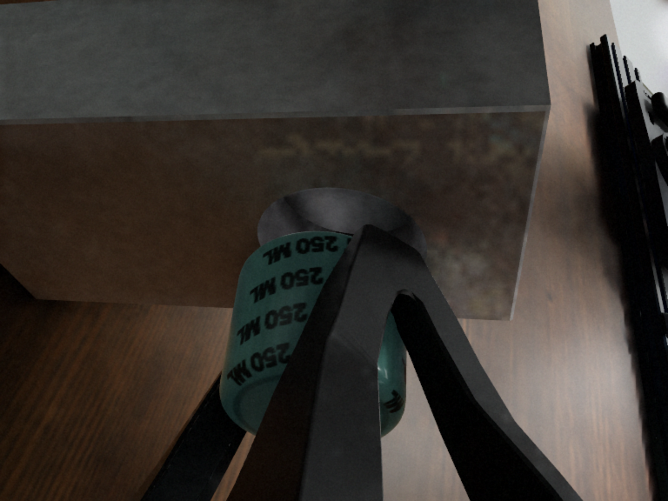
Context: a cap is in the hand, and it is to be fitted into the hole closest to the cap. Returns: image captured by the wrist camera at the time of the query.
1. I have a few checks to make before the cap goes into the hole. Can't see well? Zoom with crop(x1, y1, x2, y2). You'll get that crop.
crop(160, 100, 470, 410)
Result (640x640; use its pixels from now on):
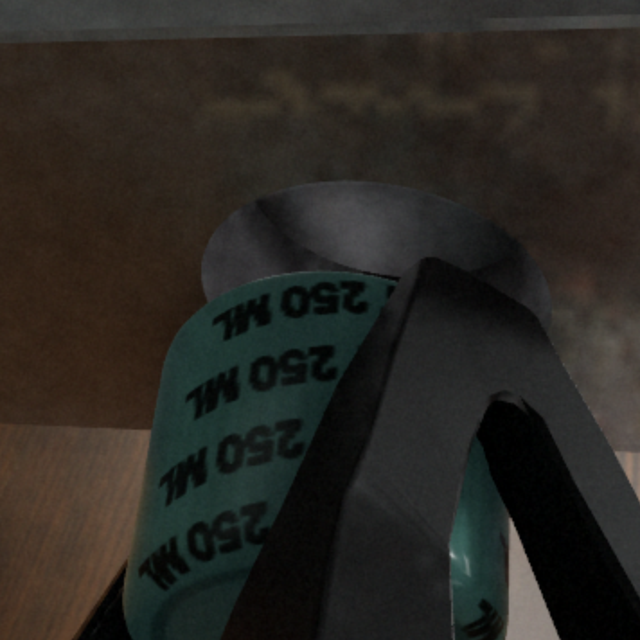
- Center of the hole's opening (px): (374, 302)
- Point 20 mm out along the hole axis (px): (343, 483)
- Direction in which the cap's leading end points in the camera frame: [0.06, -0.73, 0.68]
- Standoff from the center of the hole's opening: 6.4 mm
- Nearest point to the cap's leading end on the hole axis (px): (365, 356)
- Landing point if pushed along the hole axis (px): (347, 330)

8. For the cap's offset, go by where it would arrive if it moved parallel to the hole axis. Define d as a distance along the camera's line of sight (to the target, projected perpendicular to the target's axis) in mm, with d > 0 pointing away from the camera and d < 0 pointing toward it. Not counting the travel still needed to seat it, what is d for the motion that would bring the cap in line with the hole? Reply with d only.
-5.4

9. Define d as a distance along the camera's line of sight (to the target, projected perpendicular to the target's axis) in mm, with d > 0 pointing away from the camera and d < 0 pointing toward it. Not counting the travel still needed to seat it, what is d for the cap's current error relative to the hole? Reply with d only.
5.4

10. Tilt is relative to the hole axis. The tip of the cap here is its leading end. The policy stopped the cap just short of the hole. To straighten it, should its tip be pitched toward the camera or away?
Its tip should be pitched toward the camera.

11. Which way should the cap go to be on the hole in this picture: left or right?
right

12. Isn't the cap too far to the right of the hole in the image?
No
